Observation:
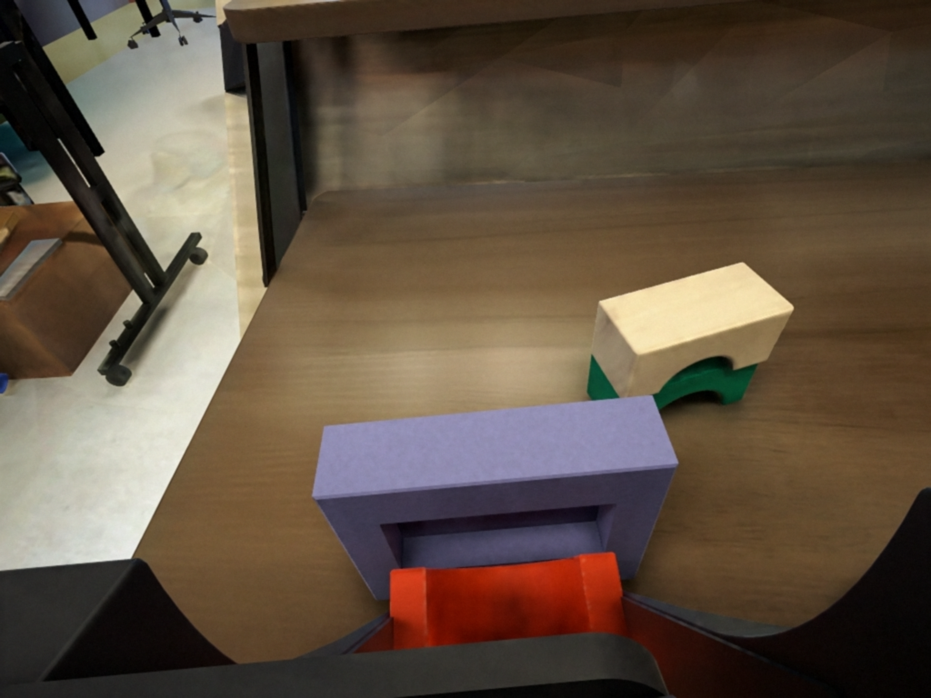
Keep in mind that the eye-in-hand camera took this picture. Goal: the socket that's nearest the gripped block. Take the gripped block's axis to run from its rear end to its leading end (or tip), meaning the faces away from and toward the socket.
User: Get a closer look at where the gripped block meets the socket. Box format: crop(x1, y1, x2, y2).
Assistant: crop(330, 268, 760, 698)
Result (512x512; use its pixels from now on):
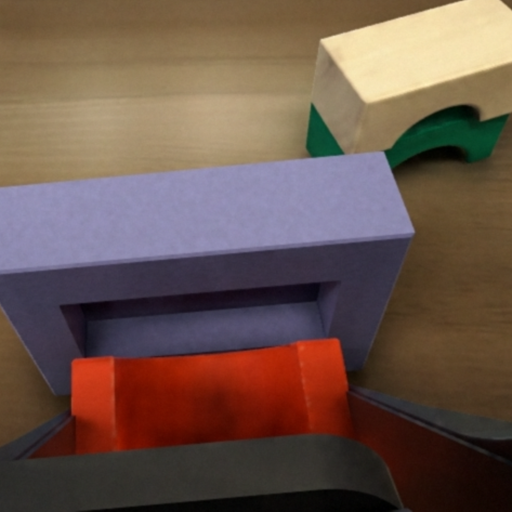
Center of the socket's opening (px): [202, 324]
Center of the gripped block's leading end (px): [204, 352]
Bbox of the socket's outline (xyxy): [58, 280, 341, 362]
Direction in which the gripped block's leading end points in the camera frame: [-0.06, -0.89, 0.46]
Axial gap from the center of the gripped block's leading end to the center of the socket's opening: 6.0 mm
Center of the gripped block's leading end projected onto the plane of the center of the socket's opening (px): [201, 328]
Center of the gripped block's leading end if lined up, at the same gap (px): [204, 349]

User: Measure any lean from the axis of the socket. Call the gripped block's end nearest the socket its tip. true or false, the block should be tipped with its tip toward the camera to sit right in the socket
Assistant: false

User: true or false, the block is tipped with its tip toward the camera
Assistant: true

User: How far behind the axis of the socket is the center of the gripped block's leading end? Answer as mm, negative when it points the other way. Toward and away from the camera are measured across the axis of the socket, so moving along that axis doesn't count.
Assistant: 2.1

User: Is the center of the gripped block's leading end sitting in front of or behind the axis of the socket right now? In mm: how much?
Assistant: 2.1 mm behind

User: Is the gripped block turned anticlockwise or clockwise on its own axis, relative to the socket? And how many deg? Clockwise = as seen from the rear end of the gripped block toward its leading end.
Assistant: 1.4 deg clockwise

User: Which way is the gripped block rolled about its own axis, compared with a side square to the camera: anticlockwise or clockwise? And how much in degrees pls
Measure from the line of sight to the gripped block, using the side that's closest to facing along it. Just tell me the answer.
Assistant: 1.2 deg clockwise
